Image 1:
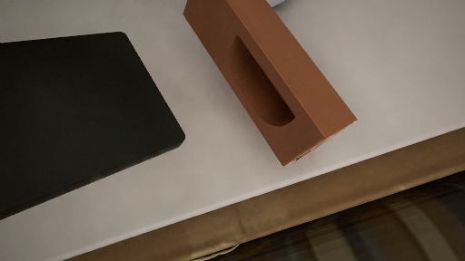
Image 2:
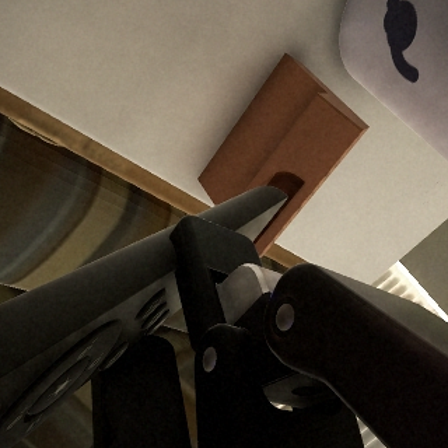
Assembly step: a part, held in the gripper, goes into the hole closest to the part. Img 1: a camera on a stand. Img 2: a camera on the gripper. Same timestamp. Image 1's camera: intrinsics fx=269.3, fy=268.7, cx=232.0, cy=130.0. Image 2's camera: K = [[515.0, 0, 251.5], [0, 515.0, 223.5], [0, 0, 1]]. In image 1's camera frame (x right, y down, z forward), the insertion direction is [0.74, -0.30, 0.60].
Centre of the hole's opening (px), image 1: (255, 86)
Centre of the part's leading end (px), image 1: (150, 95)
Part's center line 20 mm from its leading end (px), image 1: (76, 114)
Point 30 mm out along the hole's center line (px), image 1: (191, 104)
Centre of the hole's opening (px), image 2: (266, 203)
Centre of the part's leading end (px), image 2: (247, 221)
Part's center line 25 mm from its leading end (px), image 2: (220, 237)
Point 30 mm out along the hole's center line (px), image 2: (244, 217)
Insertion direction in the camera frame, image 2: [0.33, -0.23, 0.92]
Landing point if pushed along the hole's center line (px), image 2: (278, 200)
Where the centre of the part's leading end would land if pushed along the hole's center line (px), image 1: (252, 70)
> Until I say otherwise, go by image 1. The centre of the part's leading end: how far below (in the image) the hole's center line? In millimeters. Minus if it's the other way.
-6
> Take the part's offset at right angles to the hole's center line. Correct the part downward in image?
Yes
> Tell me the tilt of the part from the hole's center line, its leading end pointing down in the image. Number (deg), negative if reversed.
-1
